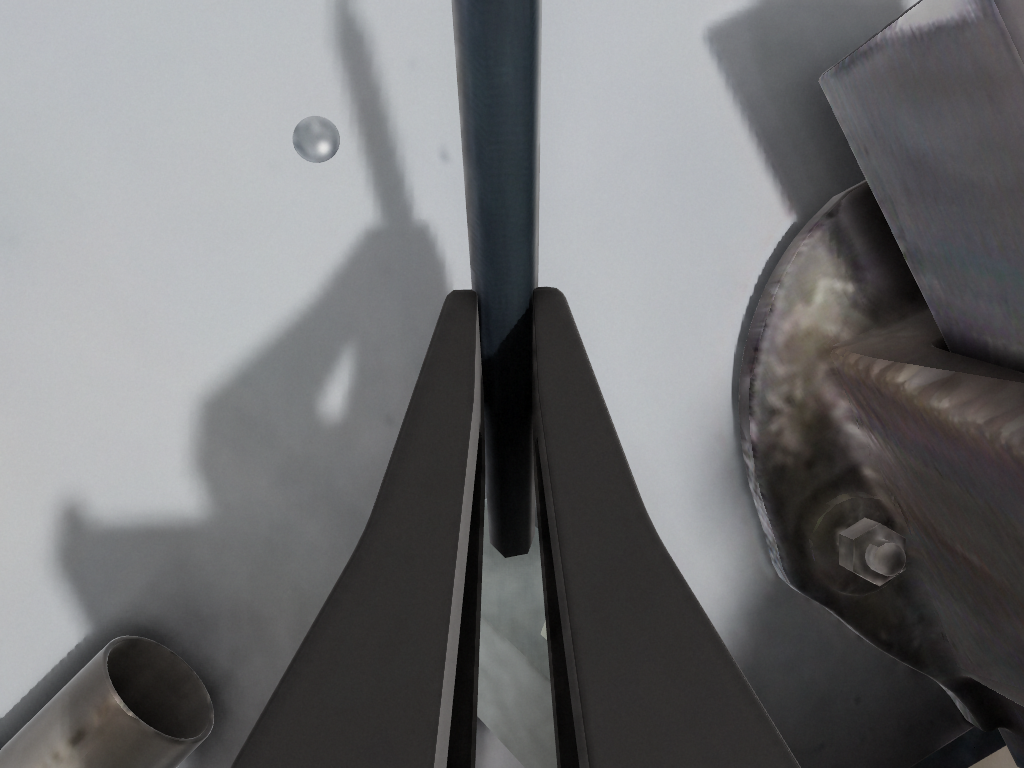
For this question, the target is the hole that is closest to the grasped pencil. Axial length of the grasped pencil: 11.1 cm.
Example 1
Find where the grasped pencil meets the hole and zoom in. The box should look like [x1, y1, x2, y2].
[320, 398, 690, 768]
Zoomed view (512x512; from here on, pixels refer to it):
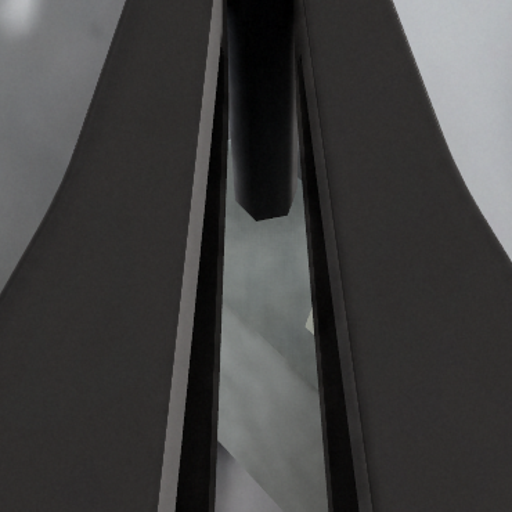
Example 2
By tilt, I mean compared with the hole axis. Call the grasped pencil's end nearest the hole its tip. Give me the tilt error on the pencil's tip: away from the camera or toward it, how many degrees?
Away from the camera, 13°
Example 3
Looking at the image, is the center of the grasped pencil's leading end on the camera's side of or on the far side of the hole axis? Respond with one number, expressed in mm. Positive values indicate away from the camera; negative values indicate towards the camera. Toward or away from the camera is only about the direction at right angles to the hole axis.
11.1
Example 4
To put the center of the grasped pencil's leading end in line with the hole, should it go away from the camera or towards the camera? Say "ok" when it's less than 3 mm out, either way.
Towards
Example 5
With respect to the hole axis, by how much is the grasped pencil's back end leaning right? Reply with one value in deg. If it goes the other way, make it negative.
1
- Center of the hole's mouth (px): (341, 319)
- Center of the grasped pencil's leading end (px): (266, 195)
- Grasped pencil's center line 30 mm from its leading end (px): (261, 36)
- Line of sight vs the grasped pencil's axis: 31 deg
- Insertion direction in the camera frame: [0.03, 0.82, 0.57]
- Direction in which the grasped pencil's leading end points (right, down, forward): [0.02, 0.67, 0.74]
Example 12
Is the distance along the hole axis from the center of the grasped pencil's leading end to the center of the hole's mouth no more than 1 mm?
No
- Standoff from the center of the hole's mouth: 8.8 mm
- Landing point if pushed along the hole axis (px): (268, 245)
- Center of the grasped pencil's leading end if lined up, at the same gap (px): (343, 268)
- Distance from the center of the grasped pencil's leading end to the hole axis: 14.1 mm
